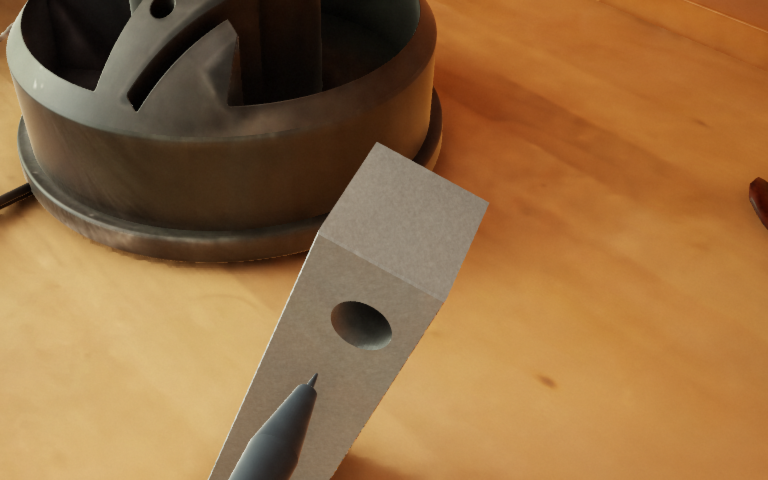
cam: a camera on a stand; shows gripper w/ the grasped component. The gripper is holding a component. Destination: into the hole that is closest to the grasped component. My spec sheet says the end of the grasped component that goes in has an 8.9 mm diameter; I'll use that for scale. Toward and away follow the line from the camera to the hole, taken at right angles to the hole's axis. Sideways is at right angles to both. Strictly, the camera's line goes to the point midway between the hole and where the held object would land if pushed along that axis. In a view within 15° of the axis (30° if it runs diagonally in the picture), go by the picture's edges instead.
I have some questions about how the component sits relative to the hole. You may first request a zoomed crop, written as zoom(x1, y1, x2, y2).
zoom(130, 170, 440, 480)
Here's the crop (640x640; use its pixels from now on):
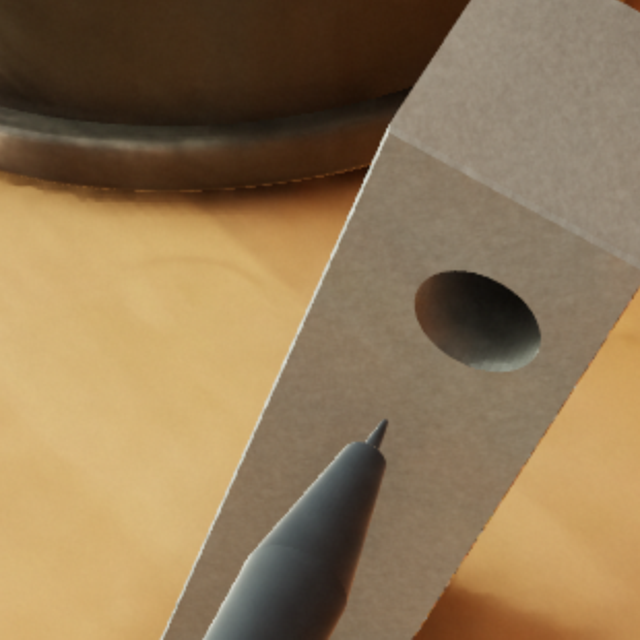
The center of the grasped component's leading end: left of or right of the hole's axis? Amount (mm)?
left, 3.0 mm
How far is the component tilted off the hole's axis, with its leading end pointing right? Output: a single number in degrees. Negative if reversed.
0
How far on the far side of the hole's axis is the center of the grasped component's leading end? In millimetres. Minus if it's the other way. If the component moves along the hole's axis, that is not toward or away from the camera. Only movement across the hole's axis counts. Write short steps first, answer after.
Leading end at (386, 420), hole at (477, 322)
Gap along the axis ≈ 16.5 mm
Pushed straight in, it lands at (454, 297)
Its miss has a component of 10.4 px closer to the camera
Scale that way ≈ 6.9 px/mm
Offset = 10.4 / 6.9 = 1.5 mm
Answer: -1.5
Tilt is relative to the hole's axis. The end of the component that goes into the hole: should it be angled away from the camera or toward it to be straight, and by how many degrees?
Toward the camera, 4°
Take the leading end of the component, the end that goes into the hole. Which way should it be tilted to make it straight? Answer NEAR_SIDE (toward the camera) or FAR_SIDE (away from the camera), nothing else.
NEAR_SIDE
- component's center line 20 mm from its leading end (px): (295, 585)
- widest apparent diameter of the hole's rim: 135 px
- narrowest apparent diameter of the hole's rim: 89 px
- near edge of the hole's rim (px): (499, 282)
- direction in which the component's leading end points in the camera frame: [0.31, -0.56, 0.77]
